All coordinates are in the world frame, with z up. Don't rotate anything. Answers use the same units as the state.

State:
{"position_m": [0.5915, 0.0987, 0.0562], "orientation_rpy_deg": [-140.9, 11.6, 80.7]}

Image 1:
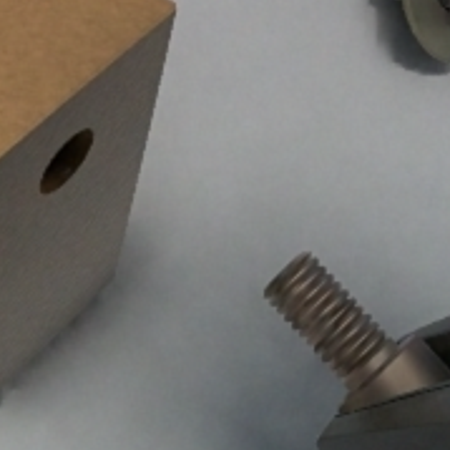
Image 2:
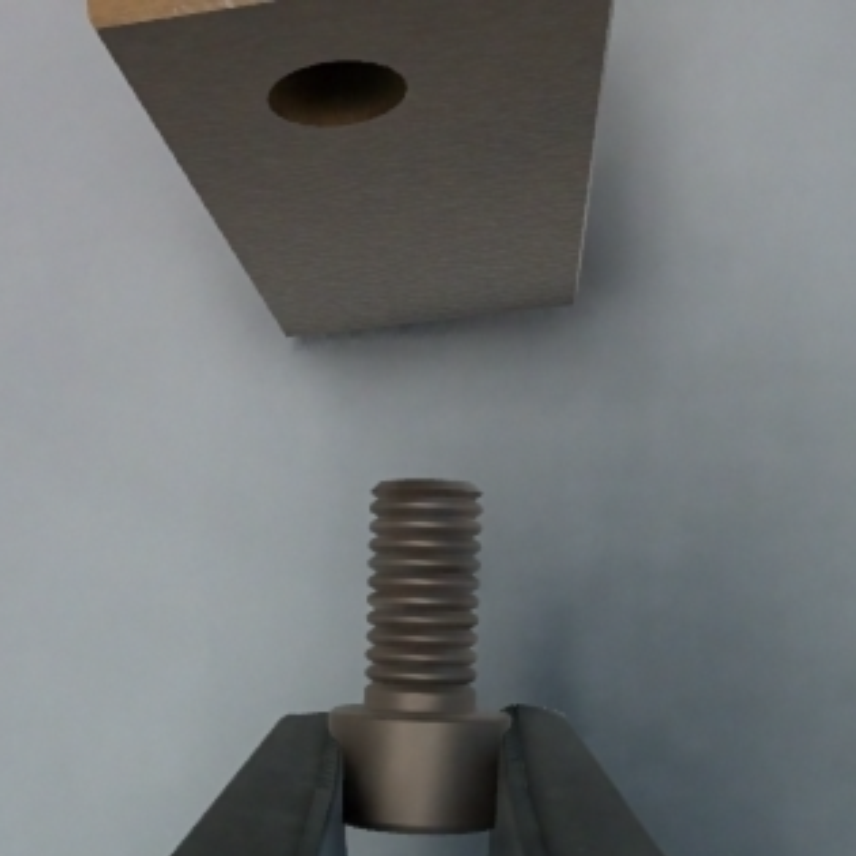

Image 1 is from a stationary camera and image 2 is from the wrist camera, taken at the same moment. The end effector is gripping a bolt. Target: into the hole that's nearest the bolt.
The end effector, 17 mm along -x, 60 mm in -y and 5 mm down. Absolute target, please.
[0.5745, 0.0387, 0.0512]
